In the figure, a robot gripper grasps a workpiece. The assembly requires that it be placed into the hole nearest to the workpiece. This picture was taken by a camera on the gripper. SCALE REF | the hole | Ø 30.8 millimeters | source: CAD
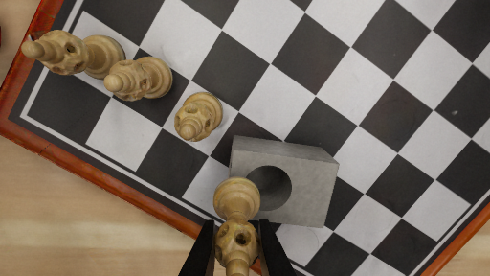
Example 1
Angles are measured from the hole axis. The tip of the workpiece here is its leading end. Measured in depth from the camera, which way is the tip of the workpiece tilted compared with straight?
Toward the camera
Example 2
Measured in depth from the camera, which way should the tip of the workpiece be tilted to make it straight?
Away from the camera
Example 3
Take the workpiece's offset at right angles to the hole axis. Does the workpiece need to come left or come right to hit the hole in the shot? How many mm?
Right, 19 mm
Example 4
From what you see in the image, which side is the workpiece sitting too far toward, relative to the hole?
The left
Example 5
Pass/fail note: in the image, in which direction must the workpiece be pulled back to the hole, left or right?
Right
